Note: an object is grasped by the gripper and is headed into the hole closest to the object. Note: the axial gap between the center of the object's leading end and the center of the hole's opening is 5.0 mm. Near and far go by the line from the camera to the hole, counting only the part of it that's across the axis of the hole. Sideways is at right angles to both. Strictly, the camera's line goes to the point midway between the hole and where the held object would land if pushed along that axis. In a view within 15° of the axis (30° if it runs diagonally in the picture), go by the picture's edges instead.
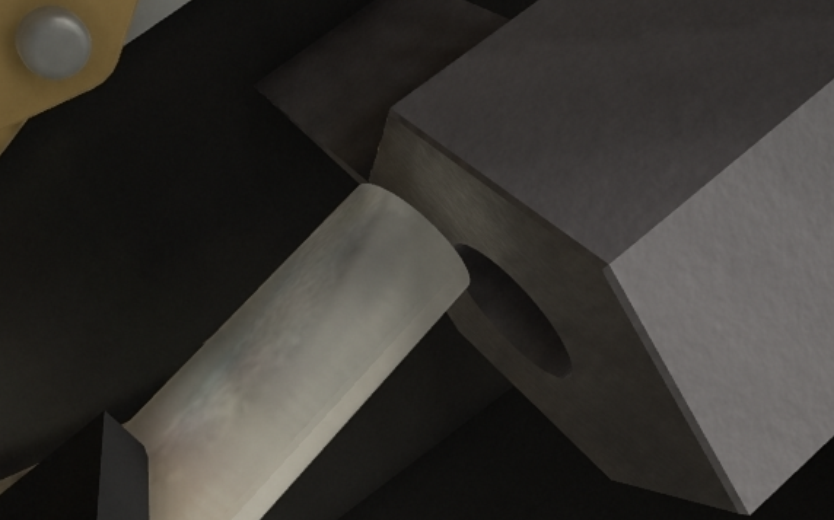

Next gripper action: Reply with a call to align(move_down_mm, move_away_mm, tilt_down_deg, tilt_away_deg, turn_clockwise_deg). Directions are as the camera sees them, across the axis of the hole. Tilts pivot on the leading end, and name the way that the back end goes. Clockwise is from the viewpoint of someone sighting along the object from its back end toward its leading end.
align(14.5, 6.9, -9, 0, 0)
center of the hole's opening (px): (507, 309)
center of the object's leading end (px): (412, 233)
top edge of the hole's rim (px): (452, 245)
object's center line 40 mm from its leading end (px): (183, 480)
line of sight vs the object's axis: 75°
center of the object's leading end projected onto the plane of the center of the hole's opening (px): (443, 210)
